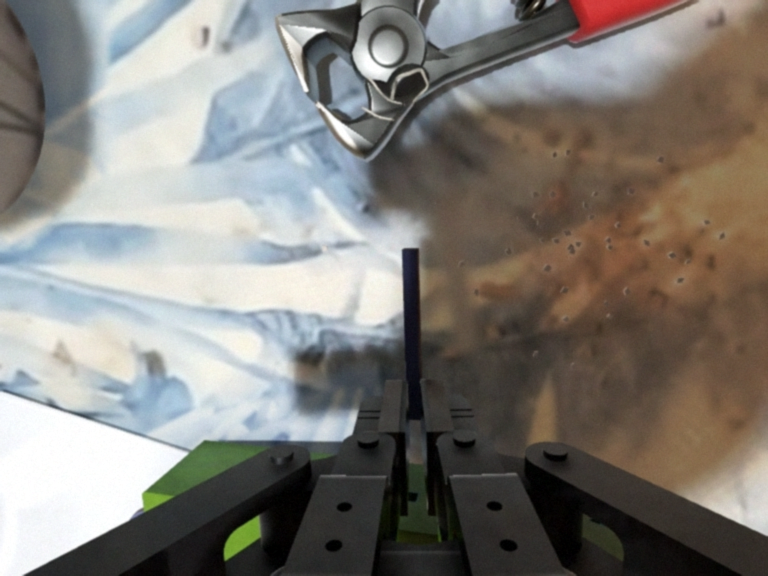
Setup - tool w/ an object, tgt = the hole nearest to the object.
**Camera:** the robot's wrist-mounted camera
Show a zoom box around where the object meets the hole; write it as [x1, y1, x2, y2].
[310, 320, 530, 540]
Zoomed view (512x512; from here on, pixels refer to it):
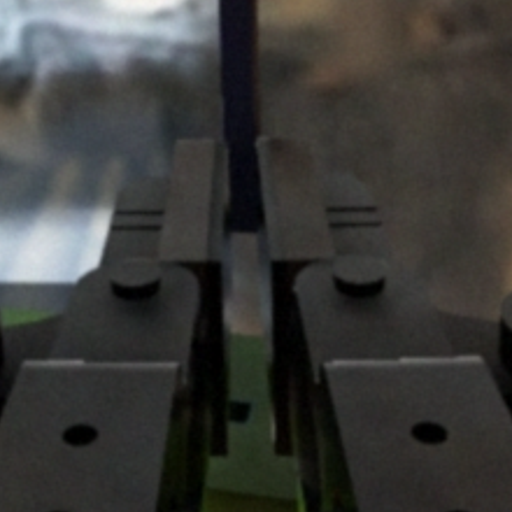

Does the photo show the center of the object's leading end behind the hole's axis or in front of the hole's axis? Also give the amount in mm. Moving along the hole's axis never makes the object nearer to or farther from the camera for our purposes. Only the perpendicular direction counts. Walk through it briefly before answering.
Leading end at (243, 227), hole at (230, 410)
Gap along the axis ≈ 25.3 mm
Pushed straight in, it lands at (246, 399)
Its miss has a component of 11.9 px away from the viewer
Scale that way ≈ 4.53 px/mm
Offset = 11.9 / 4.53 = 2.6 mm
Final answer: Behind, 2.6 mm

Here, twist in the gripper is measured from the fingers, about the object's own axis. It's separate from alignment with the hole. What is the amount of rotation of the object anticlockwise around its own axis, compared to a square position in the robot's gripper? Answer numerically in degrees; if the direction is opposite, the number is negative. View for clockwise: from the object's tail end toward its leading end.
-11

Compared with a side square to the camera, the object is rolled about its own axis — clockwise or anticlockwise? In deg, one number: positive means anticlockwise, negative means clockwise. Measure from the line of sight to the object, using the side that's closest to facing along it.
-11

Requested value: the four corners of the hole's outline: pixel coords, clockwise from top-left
(215, 398), (252, 403), (246, 423), (208, 418)

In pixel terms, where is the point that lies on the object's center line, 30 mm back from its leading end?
(237, 7)

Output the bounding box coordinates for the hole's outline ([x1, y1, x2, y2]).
[208, 398, 252, 423]

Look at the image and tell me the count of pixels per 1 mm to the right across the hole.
7.5

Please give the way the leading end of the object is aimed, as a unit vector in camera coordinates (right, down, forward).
[0.04, 0.98, 0.20]
